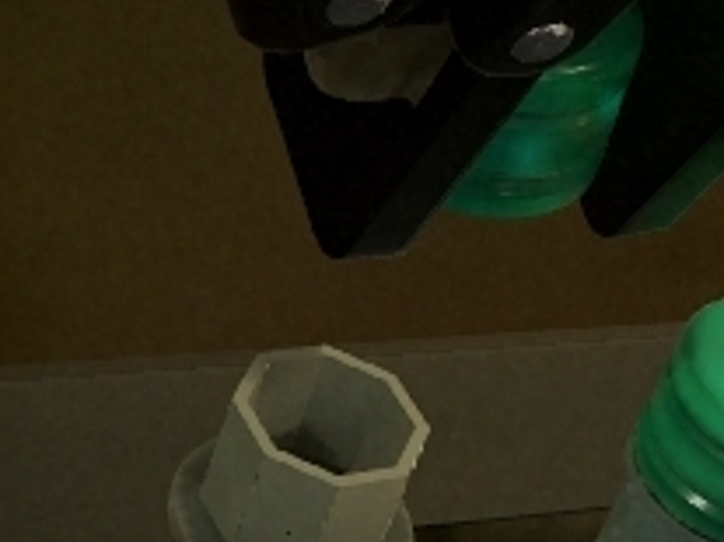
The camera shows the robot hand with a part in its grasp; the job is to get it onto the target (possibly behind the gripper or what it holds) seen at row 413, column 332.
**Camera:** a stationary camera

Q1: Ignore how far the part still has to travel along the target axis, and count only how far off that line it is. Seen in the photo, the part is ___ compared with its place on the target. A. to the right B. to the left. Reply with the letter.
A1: A

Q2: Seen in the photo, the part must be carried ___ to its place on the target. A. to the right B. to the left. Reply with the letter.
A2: B

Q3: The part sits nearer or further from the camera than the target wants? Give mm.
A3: Further, 3 mm.

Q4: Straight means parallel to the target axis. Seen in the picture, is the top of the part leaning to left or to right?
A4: left

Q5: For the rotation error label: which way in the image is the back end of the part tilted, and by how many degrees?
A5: Left, 2°
